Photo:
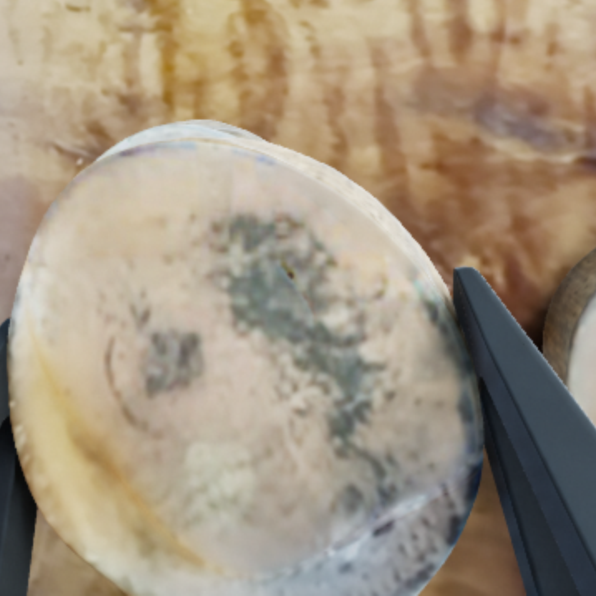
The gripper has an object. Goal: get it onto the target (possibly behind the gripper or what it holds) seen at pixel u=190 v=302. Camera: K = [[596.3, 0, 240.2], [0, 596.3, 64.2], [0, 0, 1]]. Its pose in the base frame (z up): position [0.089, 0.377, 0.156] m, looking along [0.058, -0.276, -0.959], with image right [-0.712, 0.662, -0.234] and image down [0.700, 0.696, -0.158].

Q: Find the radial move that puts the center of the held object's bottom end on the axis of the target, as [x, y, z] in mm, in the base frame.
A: [10.2, -12.1, 0.0]
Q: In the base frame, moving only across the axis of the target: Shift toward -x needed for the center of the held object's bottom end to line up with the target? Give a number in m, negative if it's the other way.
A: -0.0102
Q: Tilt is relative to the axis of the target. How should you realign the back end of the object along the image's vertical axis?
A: Tilt it up
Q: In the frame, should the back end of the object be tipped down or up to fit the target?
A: up
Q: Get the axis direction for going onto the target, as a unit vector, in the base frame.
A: [0.00, 0.00, -1.00]
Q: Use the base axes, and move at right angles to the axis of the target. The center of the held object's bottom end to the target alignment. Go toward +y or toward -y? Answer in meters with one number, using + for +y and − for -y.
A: -0.0121
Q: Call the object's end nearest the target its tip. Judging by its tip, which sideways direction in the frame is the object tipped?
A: Left
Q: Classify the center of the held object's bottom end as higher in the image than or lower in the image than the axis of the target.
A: lower
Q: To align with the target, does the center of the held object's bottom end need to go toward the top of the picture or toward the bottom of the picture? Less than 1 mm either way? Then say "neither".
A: up
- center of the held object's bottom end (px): (254, 327)
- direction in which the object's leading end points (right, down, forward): [0.14, 0.13, 0.98]
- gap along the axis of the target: 0.0087 m
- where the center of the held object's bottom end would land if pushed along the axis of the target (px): (263, 316)
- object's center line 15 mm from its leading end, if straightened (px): (236, 351)
